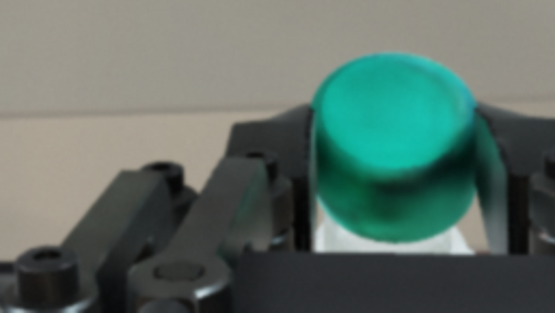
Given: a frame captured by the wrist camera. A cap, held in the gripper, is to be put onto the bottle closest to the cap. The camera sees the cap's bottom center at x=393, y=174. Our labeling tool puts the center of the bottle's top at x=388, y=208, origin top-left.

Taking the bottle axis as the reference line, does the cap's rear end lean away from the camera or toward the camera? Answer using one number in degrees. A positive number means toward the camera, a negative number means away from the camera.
2

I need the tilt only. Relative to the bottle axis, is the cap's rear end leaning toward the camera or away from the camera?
Toward

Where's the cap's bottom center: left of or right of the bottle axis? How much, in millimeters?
Right, 0.9 mm

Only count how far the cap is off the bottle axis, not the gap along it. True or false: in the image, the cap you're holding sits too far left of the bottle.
False

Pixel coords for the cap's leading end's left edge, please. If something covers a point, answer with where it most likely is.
x=310, y=170

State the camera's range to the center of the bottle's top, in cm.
24.5 cm

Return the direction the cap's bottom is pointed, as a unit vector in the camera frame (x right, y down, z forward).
[0.07, 0.80, 0.59]

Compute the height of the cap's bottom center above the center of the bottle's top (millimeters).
9.3 mm

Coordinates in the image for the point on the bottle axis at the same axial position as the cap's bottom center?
x=388, y=175
